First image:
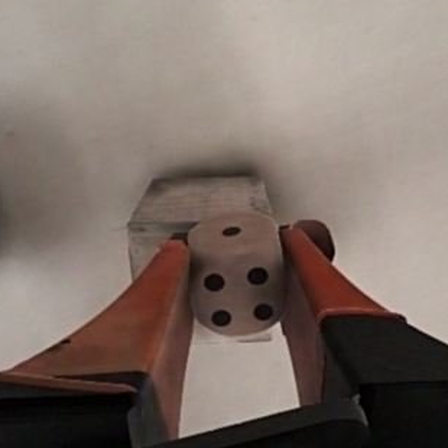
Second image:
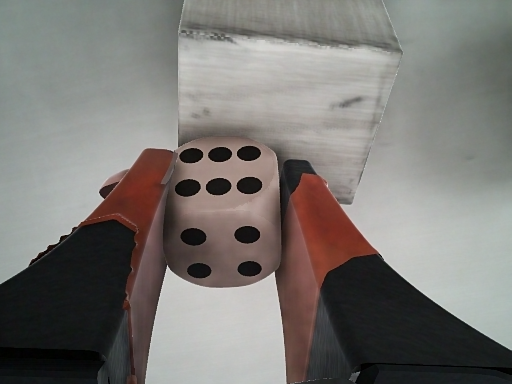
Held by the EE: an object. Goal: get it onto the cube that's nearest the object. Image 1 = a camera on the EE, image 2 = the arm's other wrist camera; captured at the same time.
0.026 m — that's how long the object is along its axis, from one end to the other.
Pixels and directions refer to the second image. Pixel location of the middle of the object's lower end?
(225, 175)

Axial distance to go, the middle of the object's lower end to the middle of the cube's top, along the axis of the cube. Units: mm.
0.8 mm

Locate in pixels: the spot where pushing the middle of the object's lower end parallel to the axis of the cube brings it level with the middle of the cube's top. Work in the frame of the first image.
(237, 246)

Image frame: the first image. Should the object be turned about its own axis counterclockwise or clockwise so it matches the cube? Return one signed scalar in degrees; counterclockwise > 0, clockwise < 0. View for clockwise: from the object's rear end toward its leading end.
-8

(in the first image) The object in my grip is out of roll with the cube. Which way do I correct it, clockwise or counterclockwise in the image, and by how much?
Clockwise, by 8°.

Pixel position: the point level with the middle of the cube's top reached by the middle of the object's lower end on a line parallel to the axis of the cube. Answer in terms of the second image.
(225, 173)

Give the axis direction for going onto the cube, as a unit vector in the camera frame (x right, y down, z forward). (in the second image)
[-0.01, -0.71, 0.70]

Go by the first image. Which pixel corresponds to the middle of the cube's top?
(203, 286)

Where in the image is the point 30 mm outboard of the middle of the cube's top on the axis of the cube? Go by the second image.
(284, 226)

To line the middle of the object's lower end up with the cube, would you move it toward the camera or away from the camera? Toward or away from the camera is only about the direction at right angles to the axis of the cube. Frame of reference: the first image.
Away

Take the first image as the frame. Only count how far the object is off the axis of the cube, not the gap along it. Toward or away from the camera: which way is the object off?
Toward the camera

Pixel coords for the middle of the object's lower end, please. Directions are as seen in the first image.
(237, 248)

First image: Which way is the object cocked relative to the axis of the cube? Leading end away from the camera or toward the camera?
Toward

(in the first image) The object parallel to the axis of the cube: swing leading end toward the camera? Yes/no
No

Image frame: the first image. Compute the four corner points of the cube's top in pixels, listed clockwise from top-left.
(124, 223), (274, 220), (272, 342), (137, 348)

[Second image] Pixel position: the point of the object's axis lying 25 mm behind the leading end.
(222, 249)

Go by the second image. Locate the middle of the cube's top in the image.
(278, 132)
